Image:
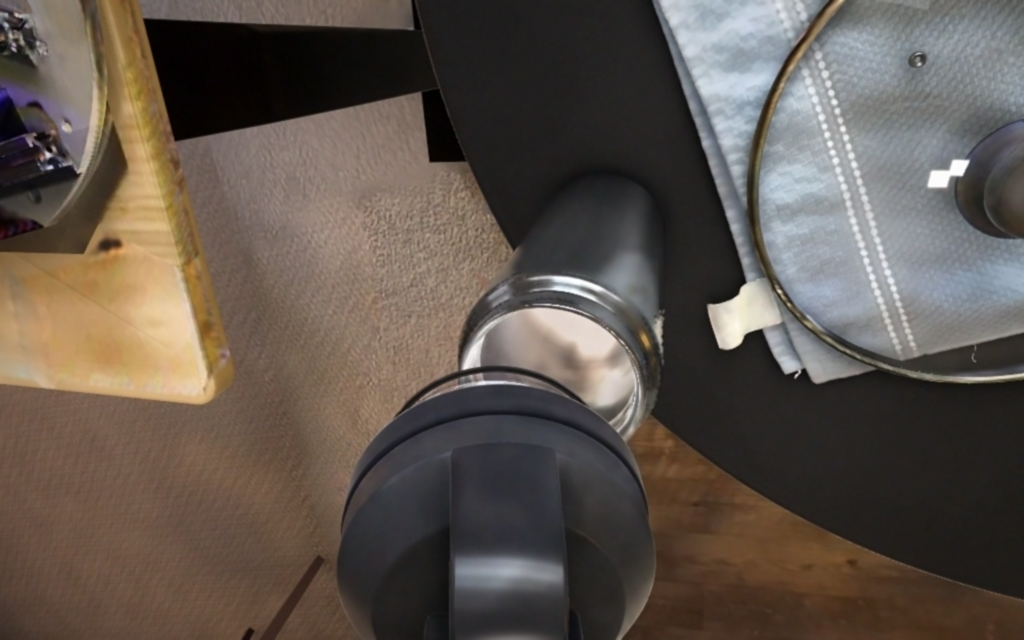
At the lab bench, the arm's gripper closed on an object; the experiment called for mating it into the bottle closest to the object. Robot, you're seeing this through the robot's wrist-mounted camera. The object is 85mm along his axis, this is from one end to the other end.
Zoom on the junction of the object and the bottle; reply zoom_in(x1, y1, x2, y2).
zoom_in(210, 20, 830, 640)
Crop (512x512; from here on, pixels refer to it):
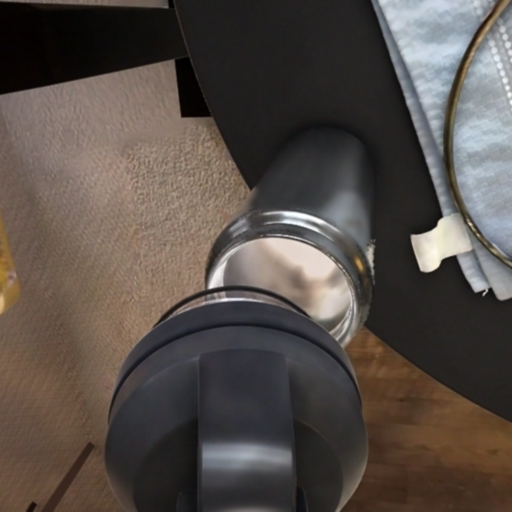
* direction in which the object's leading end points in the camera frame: [-0.05, -0.38, 0.92]
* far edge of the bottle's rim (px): (258, 362)
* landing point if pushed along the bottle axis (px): (265, 289)
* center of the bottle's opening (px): (279, 306)
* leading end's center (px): (234, 366)
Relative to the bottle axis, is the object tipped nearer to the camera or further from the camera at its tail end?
nearer
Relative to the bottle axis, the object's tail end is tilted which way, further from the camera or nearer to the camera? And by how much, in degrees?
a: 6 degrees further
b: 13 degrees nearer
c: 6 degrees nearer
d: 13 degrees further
c
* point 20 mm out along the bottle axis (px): (271, 329)
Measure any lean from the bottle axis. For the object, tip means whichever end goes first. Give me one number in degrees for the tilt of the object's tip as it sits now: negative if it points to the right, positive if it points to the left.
+14°
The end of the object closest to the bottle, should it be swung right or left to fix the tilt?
It should be swung right.
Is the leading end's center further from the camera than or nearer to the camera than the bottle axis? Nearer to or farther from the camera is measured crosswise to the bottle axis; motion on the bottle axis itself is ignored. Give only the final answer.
nearer
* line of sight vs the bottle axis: 32 degrees
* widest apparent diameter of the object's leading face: 186 px
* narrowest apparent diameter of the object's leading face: 154 px
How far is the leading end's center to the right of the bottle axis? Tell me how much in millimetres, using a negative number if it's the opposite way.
-8.7
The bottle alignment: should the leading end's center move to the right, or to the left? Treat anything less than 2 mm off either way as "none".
right
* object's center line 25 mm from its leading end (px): (236, 413)
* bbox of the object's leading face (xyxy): [141, 284, 326, 438]
